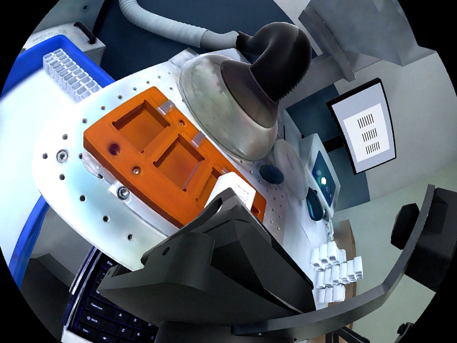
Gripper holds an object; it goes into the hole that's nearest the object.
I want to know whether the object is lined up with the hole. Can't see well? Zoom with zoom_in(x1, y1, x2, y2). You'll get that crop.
zoom_in(110, 120, 260, 270)
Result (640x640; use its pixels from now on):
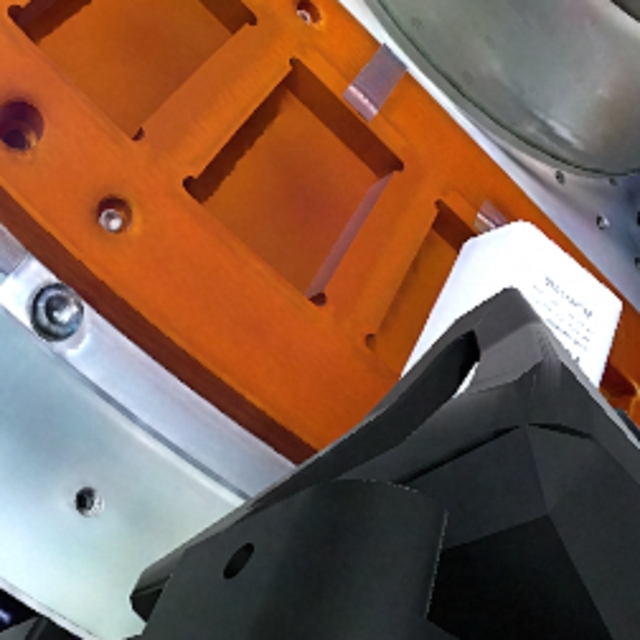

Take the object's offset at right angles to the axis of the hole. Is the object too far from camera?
No

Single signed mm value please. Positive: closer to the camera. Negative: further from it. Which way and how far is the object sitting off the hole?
11

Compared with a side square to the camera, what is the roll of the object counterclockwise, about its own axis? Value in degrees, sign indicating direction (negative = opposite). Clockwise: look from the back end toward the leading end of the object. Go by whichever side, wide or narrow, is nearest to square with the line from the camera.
-35

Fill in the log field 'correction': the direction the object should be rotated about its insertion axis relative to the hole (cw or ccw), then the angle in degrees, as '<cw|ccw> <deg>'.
cw 4

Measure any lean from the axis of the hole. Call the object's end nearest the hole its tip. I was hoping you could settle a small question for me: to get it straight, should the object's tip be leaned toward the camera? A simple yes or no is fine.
Yes

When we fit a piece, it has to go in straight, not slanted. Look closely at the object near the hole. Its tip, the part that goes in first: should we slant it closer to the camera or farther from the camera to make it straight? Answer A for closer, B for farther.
A

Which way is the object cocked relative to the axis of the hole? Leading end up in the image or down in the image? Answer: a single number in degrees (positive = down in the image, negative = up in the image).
-5

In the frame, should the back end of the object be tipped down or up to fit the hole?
up

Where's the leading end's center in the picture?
(477, 367)

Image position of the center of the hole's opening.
(459, 314)

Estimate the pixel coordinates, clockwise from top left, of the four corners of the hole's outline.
(438, 195), (535, 290), (482, 440), (361, 344)

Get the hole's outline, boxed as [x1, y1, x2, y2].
[361, 195, 535, 440]

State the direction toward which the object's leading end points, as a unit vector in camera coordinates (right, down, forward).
[-0.62, 0.23, 0.75]

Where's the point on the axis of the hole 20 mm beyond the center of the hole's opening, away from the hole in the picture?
(519, 292)

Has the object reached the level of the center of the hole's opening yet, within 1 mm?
no

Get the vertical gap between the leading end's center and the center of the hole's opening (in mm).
11 mm

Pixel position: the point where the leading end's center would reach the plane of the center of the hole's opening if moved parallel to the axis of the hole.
(443, 376)
